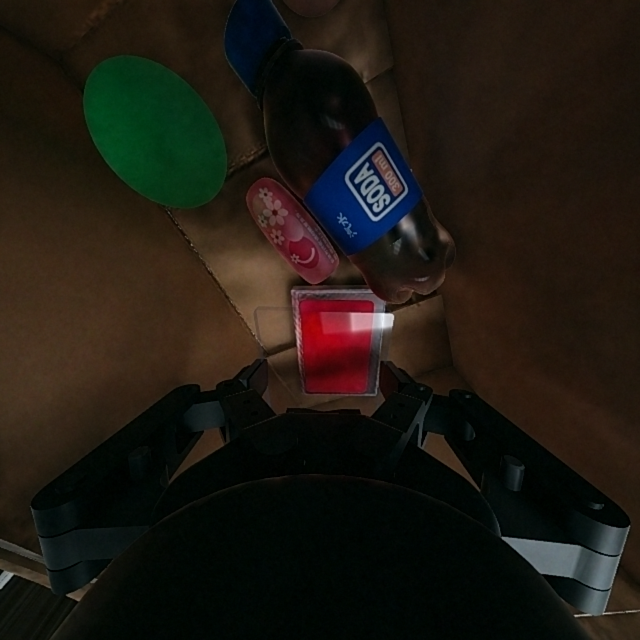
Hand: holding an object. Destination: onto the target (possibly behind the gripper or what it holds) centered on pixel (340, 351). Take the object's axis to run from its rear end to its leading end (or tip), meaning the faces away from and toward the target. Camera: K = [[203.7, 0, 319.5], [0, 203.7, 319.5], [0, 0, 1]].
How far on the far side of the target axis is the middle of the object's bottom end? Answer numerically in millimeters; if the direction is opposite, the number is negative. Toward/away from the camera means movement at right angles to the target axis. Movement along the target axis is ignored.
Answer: -8
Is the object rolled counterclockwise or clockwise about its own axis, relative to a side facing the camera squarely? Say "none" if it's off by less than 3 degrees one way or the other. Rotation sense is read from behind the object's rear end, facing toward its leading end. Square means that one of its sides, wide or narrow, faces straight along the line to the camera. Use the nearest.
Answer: none
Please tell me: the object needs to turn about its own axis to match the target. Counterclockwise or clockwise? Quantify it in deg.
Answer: 2 degrees counterclockwise
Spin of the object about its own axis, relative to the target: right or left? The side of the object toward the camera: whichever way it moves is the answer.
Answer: right
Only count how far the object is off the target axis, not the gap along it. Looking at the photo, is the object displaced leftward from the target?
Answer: Yes
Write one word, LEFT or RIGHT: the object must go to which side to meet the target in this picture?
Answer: RIGHT
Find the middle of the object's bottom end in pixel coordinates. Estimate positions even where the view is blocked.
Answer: (324, 386)
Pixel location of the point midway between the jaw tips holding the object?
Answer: (323, 370)
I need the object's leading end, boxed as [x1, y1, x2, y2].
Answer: [255, 306, 397, 440]
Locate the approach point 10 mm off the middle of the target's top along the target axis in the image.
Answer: (340, 357)
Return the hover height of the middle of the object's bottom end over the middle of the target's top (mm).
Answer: 52
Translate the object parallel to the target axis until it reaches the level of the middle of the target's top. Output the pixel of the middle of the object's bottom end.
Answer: (324, 345)
